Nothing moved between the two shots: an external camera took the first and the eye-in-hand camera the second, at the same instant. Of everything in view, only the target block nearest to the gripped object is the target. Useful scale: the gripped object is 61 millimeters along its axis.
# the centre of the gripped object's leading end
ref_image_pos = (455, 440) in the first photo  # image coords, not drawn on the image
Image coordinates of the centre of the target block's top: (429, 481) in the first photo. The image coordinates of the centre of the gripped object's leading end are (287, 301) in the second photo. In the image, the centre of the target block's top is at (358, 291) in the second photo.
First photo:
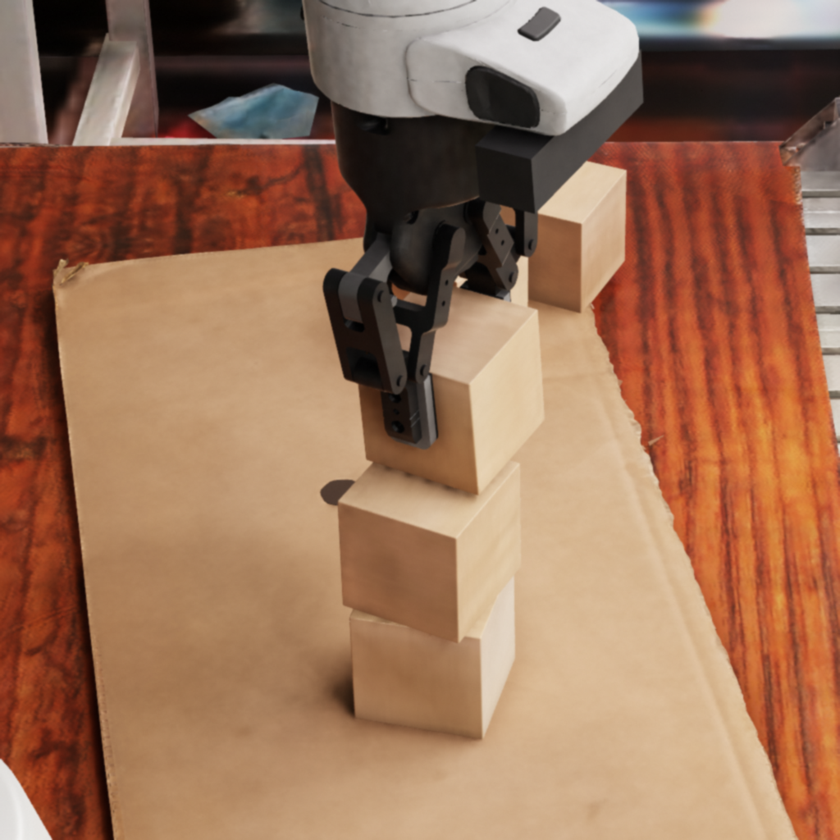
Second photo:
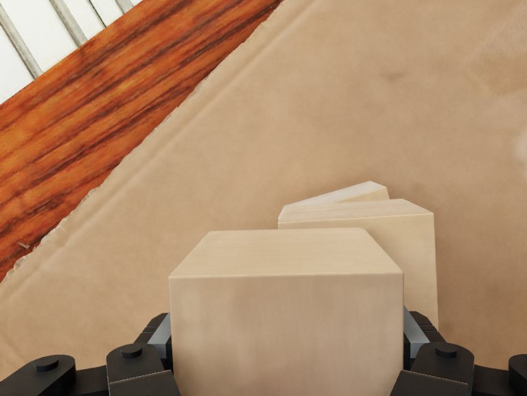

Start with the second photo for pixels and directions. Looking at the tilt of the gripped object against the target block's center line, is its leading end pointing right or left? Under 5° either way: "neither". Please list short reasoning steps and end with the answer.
Leading end at (287, 301)
50 mm back along its center line: (287, 363)
If it were straight, that would be at (277, 358)
The difference has a component of 9.1 px right
At about 3.54 px/mm, that's 9.1 / 3.54 = 2.6 mm
Its tail end leans asin(2.6 / 50) = 3° that way, so its leading end points left
Answer: neither

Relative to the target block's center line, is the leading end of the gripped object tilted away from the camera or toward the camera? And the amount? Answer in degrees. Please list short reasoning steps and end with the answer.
If it were straight, the gripped object would be seen about 19° from end-on
It's seen about 20° from end-on
Its tail end leans 20 - 19 = 1° away from the camera, so its leading end points toward the camera
Answer: toward, 1°

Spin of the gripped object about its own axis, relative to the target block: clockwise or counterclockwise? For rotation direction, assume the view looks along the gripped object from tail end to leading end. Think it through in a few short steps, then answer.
Across its leading end, its midline runs from (212, 302) to (364, 300)
Matched to the target block, that would run from (212, 305) to (364, 297)
So it's rolled about 2° clockwise
Answer: clockwise

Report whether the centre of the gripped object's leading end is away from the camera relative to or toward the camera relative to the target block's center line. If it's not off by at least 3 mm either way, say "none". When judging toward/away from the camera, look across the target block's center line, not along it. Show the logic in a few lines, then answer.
The second photo: leading end at (287, 301), target block at (358, 291)
The first photo: leading end at (455, 440), target block at (429, 481)
Let g be the gap along the axis, d the offset away from the second photo's camera, and s the offset to the right in the second photo
s ≈ -28.0 mm
In the second photo it looks -4.4 mm out along the axis: 0.31 g + 0.92 d + 0.24 s = -4.4
In the first photo it looks 18.2 mm out along the axis: 0.8 g + 0.29 d - 0.53 s = 18.2
Solving: g = 3.7 mm, d = 1.3 mm
Answer: none
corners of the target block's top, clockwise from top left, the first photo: (403, 427), (521, 462), (456, 539), (335, 501)
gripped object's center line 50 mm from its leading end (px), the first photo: (447, 349)
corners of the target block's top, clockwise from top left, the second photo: (276, 221), (435, 211), (441, 362), (286, 365)
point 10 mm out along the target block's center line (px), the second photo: (361, 299)
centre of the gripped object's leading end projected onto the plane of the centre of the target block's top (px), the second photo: (288, 298)
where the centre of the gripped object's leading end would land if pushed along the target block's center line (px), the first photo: (455, 446)

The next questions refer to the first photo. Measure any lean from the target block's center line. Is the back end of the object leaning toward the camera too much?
Yes

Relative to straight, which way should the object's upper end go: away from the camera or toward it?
Its upper end should go away from the camera.
